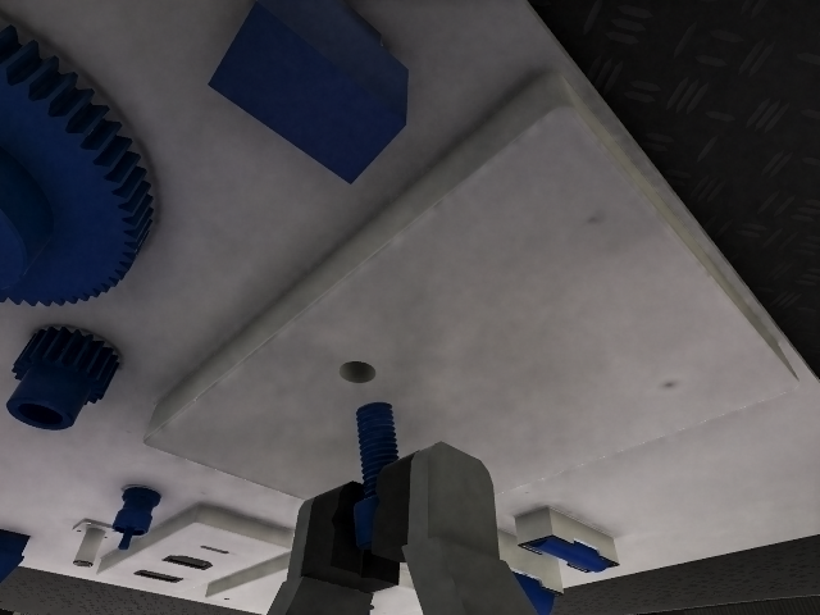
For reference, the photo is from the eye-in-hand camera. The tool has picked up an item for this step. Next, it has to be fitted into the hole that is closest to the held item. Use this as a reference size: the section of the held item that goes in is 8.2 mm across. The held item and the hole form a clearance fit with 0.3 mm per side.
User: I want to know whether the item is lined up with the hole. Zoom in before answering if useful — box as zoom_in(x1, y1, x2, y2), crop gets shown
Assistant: zoom_in(260, 300, 480, 520)
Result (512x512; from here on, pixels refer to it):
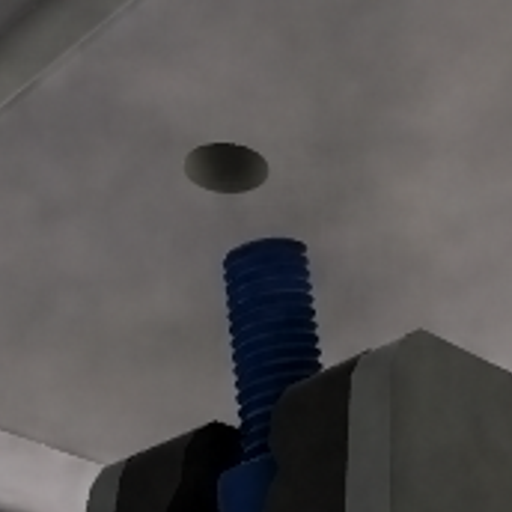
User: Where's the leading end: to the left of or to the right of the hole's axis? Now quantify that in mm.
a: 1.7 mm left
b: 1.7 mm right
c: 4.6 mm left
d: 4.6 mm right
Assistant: d
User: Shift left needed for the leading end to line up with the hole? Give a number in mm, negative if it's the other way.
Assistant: 4.6
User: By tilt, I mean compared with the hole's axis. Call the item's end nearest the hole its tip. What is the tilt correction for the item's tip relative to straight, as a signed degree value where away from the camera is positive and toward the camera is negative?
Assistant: +10°
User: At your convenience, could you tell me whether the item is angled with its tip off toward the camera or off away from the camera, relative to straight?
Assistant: Toward
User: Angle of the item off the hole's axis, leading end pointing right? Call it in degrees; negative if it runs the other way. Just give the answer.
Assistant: -10
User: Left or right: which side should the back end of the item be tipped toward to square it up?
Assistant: Left
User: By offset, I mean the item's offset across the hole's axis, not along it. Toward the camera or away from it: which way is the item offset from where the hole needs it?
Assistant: Toward
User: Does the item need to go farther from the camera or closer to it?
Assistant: Farther from the camera, by 4.4 mm.
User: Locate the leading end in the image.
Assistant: (264, 252)
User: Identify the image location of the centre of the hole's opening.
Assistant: (225, 169)
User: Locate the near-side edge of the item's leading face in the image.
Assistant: (268, 235)
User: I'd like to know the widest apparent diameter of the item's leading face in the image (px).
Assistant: 85 px
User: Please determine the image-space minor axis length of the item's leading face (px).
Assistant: 31 px
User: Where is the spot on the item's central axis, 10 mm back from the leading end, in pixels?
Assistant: (276, 354)
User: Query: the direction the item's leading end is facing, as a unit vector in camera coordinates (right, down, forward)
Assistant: [-0.15, -0.84, 0.52]
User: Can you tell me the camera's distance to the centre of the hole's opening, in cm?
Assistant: 12.8 cm
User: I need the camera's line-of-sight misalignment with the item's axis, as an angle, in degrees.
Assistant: 69 degrees
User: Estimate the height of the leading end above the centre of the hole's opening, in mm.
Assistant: 12.3 mm
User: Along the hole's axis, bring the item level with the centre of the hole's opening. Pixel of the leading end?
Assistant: (272, 148)
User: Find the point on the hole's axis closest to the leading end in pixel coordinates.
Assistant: (215, 272)
